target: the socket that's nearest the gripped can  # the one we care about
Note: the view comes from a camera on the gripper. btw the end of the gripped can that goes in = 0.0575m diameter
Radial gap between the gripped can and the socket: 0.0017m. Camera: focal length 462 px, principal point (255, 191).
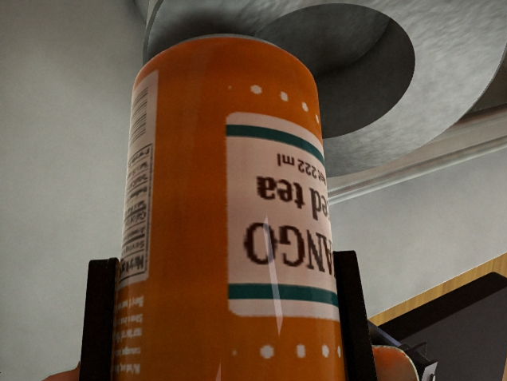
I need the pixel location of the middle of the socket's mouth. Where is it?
(322, 82)
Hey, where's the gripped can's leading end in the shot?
(226, 83)
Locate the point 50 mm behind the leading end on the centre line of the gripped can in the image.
(227, 233)
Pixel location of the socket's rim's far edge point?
(320, 139)
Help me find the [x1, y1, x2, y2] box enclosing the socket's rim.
[232, 3, 415, 139]
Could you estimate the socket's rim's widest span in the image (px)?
186 px
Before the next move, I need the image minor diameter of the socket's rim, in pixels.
133 px
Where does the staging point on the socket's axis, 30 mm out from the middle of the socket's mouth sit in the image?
(333, 153)
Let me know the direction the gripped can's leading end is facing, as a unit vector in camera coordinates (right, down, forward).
[-0.03, -0.93, 0.36]
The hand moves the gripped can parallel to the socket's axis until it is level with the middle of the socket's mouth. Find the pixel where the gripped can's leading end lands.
(226, 73)
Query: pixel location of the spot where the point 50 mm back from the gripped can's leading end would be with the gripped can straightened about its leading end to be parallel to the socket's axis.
(226, 219)
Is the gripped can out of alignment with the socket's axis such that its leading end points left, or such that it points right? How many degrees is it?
Right, 1°
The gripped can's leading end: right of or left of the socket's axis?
Left
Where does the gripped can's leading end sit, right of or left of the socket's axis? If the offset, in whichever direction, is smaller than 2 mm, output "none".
Left
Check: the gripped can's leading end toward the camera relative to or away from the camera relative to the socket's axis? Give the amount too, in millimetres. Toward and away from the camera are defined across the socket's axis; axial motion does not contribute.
Toward, 8.5 mm
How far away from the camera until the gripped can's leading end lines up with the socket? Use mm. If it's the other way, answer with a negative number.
8.5
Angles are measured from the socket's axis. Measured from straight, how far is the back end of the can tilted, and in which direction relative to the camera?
11°, away from the camera
